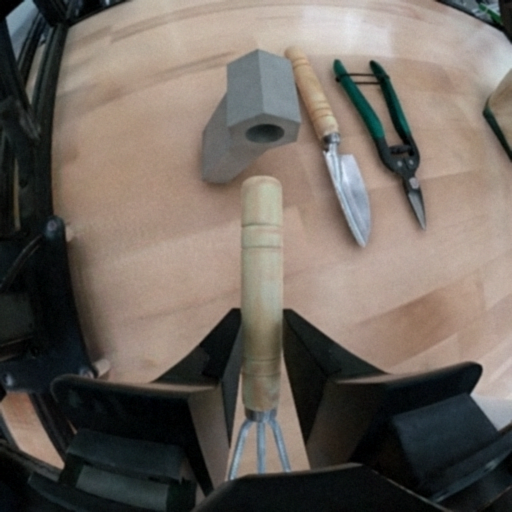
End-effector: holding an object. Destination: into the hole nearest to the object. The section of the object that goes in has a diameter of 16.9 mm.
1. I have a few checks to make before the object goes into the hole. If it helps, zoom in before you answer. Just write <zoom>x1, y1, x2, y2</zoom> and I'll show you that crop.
<zoom>120, 100, 390, 370</zoom>
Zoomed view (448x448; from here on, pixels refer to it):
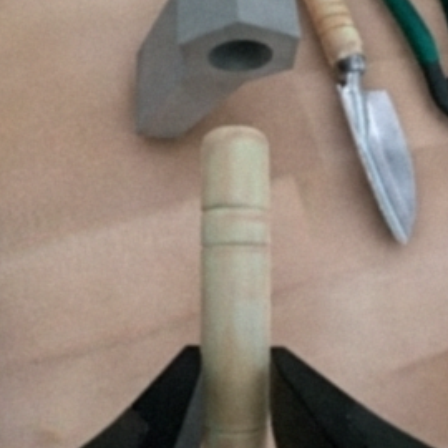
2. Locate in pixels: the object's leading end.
(234, 132)
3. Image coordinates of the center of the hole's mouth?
(240, 56)
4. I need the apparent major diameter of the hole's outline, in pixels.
67 px
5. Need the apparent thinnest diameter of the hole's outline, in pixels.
32 px
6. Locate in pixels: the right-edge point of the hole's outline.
(273, 55)
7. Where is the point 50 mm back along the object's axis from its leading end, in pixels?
(234, 332)
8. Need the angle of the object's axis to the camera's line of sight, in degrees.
70°
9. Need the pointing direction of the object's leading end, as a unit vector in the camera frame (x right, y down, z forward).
[0.00, -1.00, 0.05]
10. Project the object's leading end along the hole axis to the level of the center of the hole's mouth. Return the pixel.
(229, 53)
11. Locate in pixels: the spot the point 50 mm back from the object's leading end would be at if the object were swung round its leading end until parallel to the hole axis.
(247, 332)
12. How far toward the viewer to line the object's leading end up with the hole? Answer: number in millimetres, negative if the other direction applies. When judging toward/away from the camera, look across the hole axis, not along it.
-2.4
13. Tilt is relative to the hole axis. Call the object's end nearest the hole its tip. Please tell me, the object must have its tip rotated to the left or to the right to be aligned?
To the left.
